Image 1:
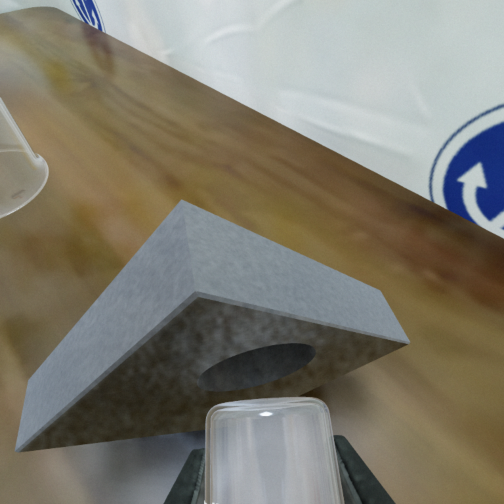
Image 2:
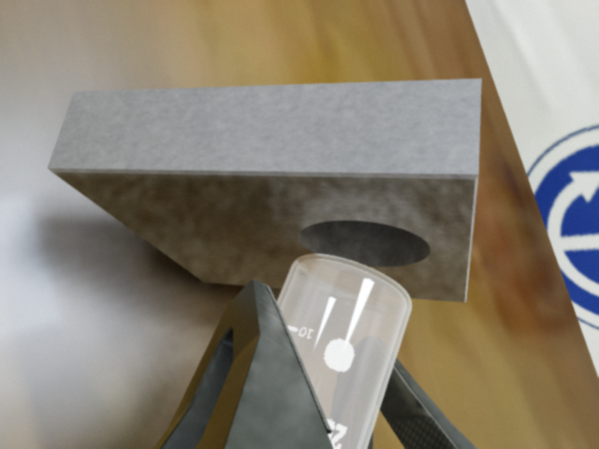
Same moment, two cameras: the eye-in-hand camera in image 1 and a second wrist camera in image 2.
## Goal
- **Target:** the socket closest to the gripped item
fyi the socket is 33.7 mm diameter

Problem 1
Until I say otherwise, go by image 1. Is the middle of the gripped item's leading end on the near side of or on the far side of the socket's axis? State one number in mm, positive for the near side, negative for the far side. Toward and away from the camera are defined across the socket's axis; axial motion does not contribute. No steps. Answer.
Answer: -2.9
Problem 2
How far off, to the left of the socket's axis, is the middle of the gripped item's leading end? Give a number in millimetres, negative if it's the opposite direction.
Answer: -0.1
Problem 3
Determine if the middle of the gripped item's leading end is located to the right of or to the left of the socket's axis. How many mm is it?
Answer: 0.1 mm right
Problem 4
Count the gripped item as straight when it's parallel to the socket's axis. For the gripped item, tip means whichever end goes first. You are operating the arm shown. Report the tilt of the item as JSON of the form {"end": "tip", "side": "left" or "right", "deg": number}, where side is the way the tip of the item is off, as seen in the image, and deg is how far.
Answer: {"end": "tip", "side": "right", "deg": 11}
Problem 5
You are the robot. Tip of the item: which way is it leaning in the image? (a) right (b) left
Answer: a
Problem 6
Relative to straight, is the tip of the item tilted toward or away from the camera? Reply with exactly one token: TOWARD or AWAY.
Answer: TOWARD
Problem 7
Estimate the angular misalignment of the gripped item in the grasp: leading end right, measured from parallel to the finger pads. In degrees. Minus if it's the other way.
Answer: 0
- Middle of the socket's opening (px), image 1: (257, 369)
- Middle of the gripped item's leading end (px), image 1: (266, 401)
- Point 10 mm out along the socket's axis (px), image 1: (267, 408)
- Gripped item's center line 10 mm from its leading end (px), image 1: (269, 445)
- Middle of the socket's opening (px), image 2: (363, 245)
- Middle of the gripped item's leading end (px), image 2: (354, 276)
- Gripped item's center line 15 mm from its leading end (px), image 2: (334, 331)
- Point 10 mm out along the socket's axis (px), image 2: (359, 283)
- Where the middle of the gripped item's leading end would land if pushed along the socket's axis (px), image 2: (357, 248)
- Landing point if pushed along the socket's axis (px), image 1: (259, 372)
